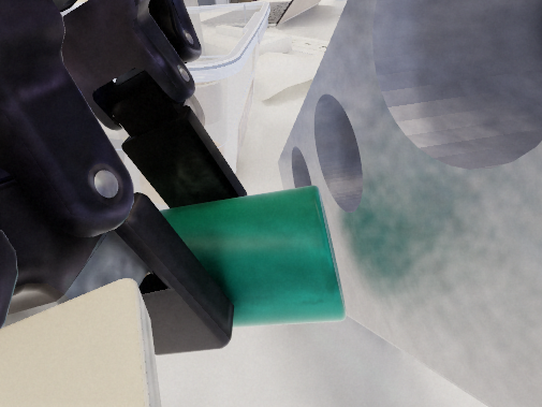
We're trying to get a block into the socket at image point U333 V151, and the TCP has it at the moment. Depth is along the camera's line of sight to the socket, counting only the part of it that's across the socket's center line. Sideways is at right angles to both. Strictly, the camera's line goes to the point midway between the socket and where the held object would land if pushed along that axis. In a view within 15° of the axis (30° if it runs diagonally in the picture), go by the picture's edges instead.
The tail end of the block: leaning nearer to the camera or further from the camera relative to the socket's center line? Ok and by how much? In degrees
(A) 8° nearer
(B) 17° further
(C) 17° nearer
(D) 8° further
B
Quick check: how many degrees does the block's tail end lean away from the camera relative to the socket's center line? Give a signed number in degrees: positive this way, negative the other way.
17
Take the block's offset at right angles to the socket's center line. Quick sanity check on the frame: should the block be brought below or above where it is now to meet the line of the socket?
Above
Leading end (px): (331, 246)
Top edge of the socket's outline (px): (319, 97)
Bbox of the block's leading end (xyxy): [317, 184, 347, 320]
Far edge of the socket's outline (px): (318, 160)
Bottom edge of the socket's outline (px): (350, 213)
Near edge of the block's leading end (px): (331, 256)
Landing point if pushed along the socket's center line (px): (356, 241)
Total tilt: 17°
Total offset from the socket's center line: 23 mm
